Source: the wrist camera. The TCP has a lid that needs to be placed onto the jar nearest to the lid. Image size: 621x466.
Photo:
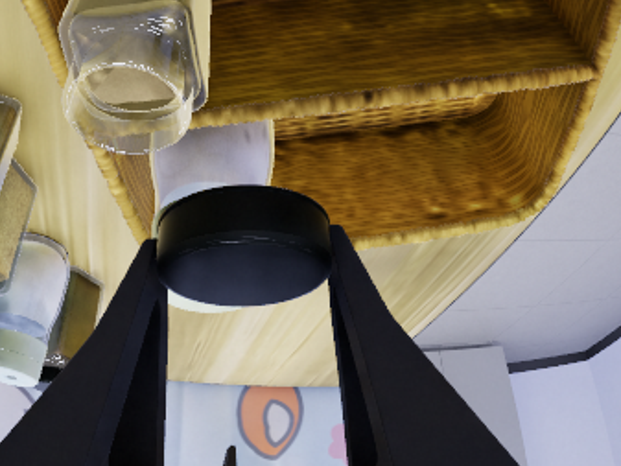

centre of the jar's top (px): [125, 112]
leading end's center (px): [243, 230]
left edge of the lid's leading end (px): [157, 225]
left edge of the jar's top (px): [60, 107]
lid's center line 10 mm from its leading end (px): [244, 266]
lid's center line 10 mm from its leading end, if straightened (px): [244, 264]
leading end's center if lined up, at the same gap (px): [107, 203]
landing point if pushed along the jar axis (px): [241, 138]
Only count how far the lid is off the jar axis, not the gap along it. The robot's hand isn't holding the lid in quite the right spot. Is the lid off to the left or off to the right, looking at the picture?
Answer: It's off to the right.
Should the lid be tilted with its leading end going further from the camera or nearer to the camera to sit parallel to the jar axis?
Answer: further
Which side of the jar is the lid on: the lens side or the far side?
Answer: the far side
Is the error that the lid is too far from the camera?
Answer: Yes
